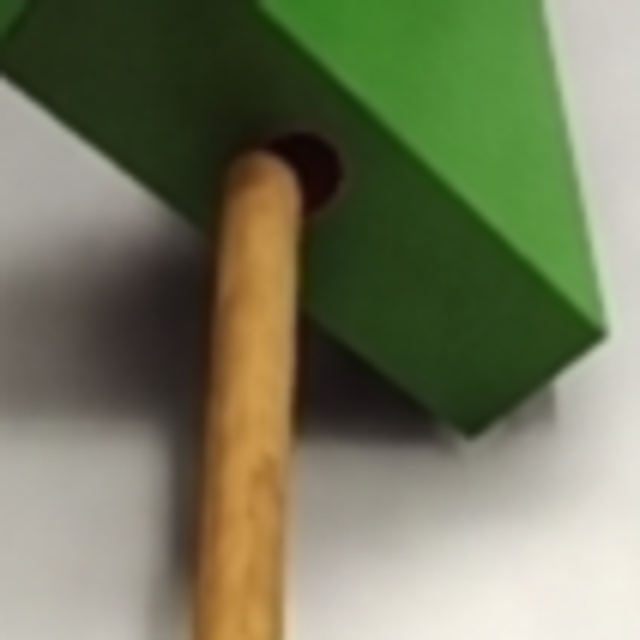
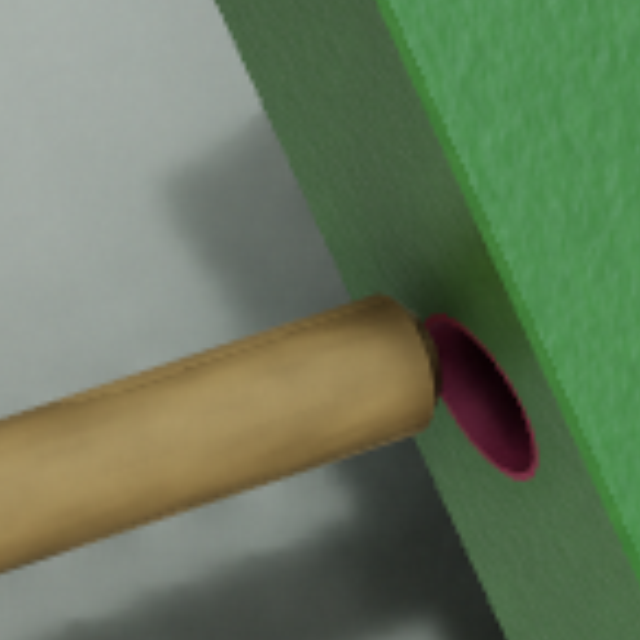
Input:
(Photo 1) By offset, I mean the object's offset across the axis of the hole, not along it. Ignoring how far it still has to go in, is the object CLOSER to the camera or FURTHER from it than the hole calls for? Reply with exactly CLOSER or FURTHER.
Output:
CLOSER

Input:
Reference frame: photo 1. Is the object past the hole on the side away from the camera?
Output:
No

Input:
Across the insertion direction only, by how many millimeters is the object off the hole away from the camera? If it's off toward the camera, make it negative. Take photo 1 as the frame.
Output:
-1.0 mm

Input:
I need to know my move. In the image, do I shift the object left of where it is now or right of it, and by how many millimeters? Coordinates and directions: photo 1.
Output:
Right of it, 3.8 mm

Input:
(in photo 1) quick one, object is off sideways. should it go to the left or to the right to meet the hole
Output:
to the right

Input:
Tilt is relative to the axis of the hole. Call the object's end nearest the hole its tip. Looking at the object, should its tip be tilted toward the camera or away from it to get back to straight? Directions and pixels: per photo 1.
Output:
toward

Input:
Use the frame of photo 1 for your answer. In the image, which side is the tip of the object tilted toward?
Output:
Right
